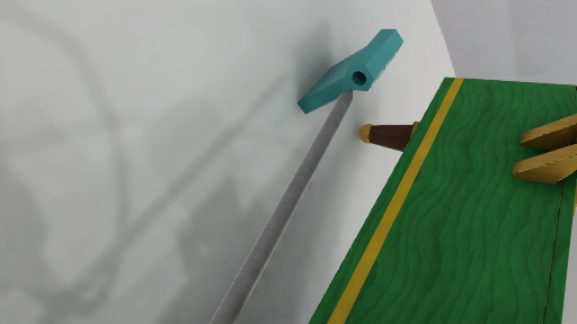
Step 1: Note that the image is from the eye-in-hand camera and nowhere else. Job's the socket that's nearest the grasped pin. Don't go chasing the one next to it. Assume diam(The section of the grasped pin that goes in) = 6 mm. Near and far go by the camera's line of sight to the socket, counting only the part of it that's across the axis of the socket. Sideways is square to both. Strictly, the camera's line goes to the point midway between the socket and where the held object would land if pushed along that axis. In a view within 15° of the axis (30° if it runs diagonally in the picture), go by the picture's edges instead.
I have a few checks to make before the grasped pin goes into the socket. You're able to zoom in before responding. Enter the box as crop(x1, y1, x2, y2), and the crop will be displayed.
crop(290, 40, 410, 160)
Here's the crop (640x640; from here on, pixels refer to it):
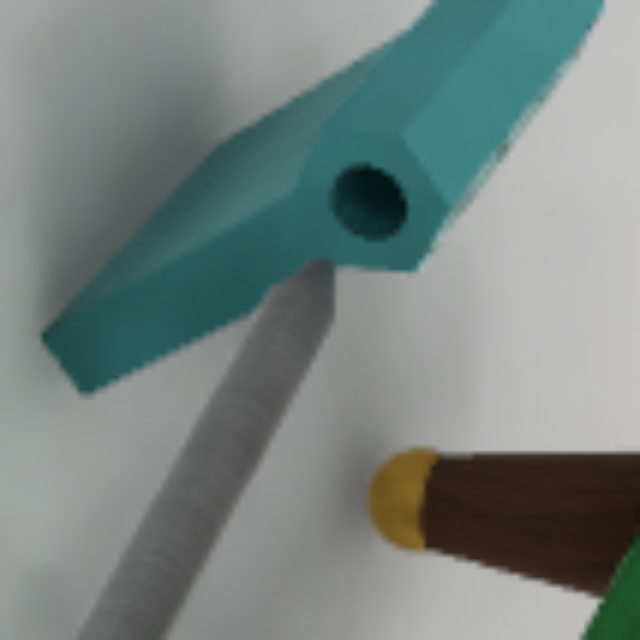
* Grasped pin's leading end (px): (322, 268)
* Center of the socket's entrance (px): (368, 203)
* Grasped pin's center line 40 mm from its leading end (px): (161, 566)
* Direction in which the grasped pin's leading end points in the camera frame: [0.38, -0.63, 0.68]
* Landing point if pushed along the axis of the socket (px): (356, 227)
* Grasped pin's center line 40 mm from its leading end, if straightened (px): (104, 539)
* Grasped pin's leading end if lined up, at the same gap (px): (334, 244)
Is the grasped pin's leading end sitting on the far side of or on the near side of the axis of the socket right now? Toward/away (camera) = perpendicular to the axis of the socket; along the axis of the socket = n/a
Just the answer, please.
Far side
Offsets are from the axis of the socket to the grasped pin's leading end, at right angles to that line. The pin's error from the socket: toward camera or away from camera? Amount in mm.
Away from camera, 2.6 mm.
